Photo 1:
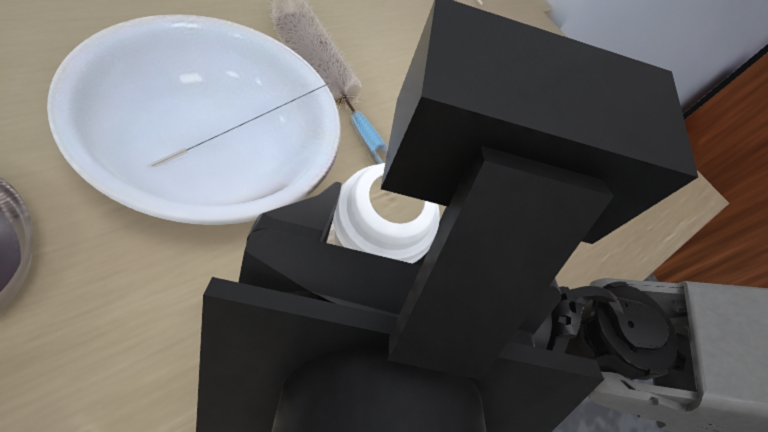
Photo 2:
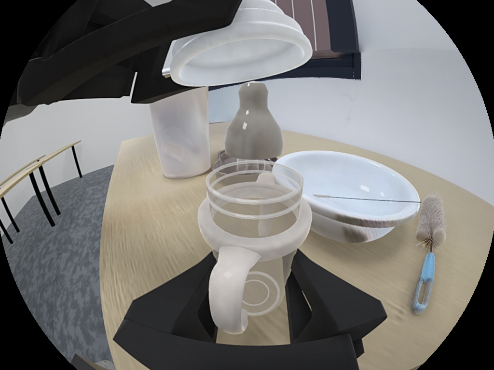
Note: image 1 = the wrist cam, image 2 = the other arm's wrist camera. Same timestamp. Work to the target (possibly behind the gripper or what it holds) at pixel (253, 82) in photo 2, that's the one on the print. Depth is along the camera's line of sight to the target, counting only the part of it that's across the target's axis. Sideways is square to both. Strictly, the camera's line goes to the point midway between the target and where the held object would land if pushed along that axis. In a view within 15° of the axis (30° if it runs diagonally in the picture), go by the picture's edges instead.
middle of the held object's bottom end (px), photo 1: (385, 217)
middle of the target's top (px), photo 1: (371, 214)
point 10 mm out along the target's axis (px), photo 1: (377, 203)
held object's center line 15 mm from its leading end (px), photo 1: (392, 205)
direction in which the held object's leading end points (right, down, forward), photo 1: [-0.22, 0.39, 0.89]
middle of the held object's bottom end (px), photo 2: (242, 67)
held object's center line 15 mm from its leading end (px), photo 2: (235, 34)
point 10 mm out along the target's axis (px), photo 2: (252, 59)
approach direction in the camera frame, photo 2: [0.02, 0.89, 0.45]
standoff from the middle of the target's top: 5.4 mm
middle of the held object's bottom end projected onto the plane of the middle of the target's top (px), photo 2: (242, 80)
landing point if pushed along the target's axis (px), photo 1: (381, 223)

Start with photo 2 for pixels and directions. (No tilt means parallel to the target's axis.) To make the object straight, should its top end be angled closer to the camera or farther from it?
It should be angled closer to the camera.

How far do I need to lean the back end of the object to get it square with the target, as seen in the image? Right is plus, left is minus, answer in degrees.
9°

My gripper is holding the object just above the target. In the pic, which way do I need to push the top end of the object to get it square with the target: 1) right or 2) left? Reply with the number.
1

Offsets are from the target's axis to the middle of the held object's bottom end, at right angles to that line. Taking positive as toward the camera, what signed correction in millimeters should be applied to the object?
-5.7 mm

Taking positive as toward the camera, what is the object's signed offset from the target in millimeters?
+5.7 mm
